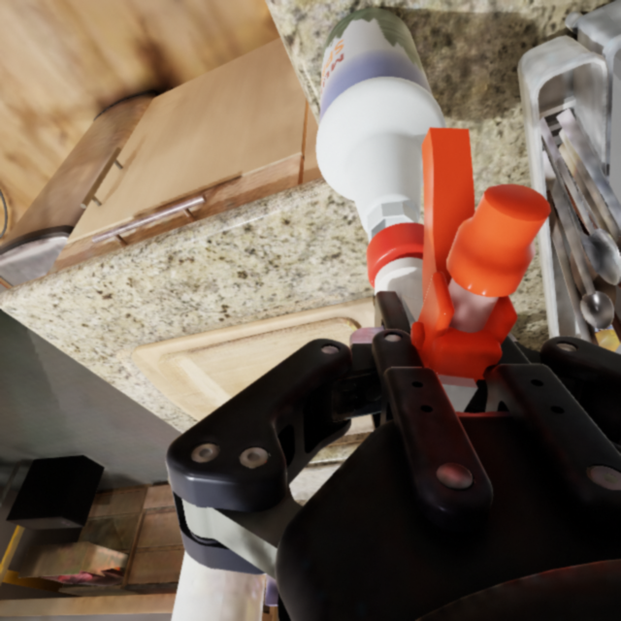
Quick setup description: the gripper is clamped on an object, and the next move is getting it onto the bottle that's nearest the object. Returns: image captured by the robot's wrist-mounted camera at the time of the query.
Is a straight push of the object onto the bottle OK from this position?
No. Shift the object 4 mm to the left and 17 mm further from the camera. Then slide it straight on.
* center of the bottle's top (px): [393, 235]
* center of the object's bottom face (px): [403, 252]
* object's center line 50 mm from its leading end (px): [418, 342]
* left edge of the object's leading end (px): [366, 258]
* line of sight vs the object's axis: 42°
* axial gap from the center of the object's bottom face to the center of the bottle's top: 33 mm
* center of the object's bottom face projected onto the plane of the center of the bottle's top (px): [396, 207]
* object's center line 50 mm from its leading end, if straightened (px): [418, 343]
